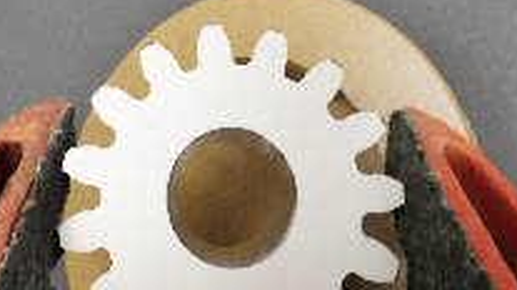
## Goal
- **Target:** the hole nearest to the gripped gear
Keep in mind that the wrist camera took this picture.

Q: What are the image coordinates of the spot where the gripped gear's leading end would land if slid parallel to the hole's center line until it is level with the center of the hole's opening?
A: (248, 199)

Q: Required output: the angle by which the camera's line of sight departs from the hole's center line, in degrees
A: 22 degrees

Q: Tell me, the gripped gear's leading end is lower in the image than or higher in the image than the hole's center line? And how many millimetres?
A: Lower, 0.7 mm

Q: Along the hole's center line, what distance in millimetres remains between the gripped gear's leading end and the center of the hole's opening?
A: 10.6 mm

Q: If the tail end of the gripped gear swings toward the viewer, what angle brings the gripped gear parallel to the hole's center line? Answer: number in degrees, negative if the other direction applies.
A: -26

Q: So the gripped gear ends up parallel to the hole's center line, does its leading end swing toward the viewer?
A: Yes

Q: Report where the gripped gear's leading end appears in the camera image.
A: (223, 193)

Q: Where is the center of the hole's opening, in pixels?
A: (247, 194)

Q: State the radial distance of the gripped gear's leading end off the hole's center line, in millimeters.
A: 0.8 mm
